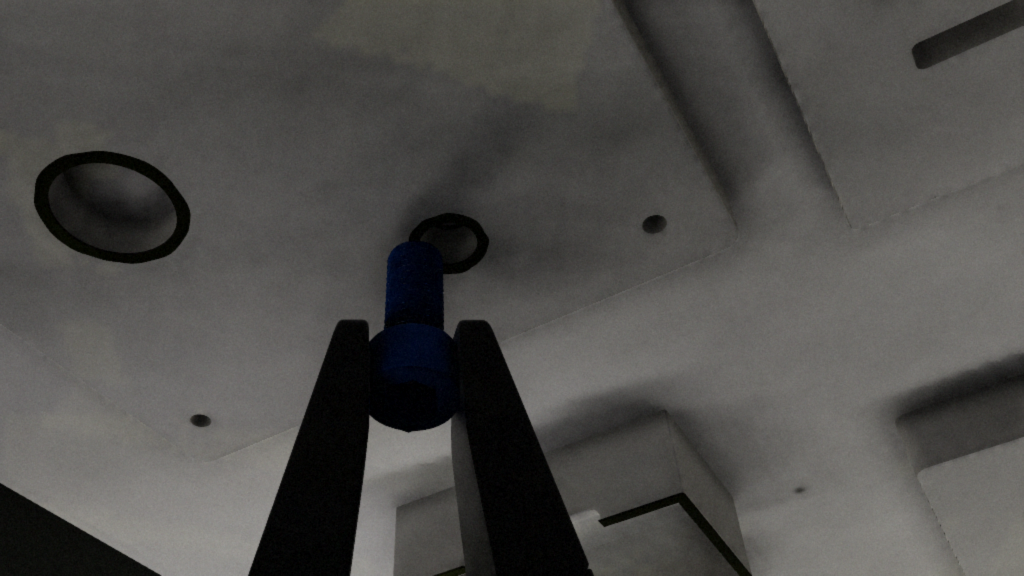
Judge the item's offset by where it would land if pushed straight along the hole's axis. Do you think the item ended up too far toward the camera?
Yes

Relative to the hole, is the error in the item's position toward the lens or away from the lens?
Toward the lens

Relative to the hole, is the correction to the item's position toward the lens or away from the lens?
Away from the lens

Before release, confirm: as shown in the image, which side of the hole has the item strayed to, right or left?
Left

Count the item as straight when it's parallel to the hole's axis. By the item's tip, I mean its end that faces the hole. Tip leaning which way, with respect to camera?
Away from the camera.
